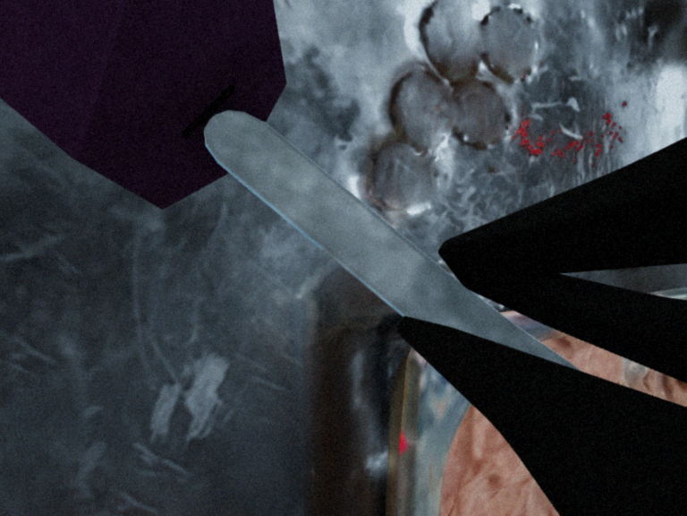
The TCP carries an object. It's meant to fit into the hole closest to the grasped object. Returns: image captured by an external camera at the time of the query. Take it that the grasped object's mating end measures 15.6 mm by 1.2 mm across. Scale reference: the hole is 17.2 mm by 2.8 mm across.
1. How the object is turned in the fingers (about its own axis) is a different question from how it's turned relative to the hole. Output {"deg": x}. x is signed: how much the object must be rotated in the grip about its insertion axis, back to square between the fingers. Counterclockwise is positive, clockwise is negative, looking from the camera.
{"deg": 5}
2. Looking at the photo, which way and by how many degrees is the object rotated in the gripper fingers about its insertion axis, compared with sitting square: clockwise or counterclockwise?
clockwise, 5°
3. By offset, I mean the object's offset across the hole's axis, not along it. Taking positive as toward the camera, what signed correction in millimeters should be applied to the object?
+2.1 mm
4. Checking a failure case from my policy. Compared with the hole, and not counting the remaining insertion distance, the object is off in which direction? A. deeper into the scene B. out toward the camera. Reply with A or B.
A
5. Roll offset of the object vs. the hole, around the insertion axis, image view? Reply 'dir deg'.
cw 9
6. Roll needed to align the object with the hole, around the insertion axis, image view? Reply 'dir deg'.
ccw 9
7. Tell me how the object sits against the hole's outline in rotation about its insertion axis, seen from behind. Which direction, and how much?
Clockwise, 9 degrees
